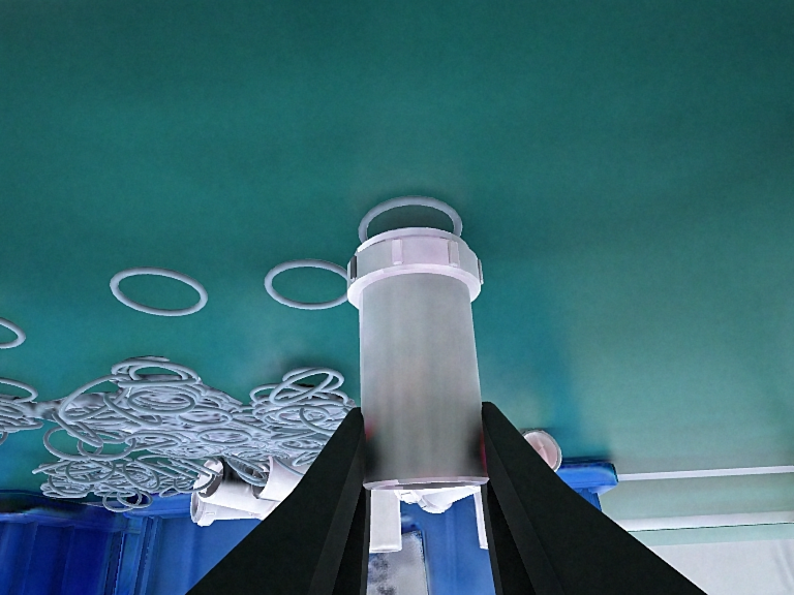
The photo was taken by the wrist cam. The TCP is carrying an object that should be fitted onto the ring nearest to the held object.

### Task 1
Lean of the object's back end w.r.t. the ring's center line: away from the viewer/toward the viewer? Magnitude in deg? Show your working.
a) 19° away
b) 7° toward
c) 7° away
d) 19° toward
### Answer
Leading end at [411, 255]
50 mm back along its center line: [425, 483]
If it were straight, that would be at [427, 479]
The difference has a component of 6.1 px away from the viewer
At about 1.02 px/mm, that's 6.1 / 1.02 = 6.0 mm
Its back end leans asin(6.0 / 50) = 7° that way, so its leading end points toward the viewer
=> c
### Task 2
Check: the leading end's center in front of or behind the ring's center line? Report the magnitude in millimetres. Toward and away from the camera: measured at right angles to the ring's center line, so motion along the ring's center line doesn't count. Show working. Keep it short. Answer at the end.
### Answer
Leading end at [411, 255], ring at [410, 234]
Gap along the axis ≈ 4.6 mm
Pushed straight on, it lands at [410, 239]
Its miss has a component of 4.3 px away from the viewer
Scale that way ≈ 2.56 px/mm
Offset = 4.3 / 2.56 = 1.7 mm
=> 1.7 mm behind
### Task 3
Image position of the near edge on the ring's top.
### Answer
[407, 200]
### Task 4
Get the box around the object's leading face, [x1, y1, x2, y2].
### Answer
[354, 225, 469, 279]
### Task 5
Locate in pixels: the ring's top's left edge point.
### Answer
[358, 238]
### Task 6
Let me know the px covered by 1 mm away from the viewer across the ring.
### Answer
2.6
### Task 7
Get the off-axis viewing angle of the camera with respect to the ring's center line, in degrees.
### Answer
53
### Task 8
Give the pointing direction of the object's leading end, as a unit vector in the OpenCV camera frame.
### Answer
[-0.04, -0.92, 0.39]
